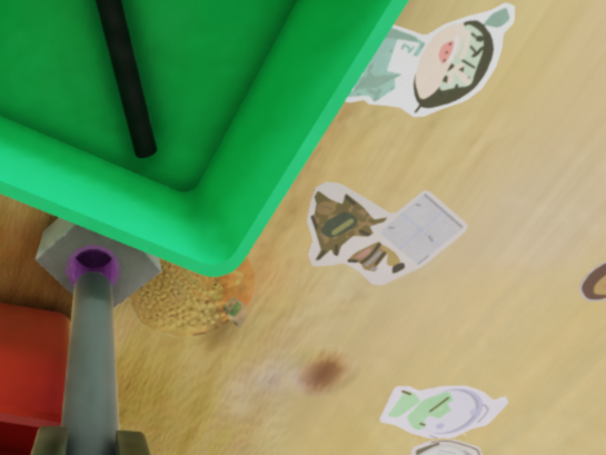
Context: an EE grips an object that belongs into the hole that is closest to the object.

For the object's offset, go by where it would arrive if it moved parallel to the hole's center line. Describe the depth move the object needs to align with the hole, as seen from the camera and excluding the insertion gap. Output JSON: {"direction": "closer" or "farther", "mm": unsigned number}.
{"direction": "closer", "mm": 4}

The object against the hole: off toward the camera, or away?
away

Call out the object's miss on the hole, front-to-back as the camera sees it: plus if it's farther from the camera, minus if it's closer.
+4 mm
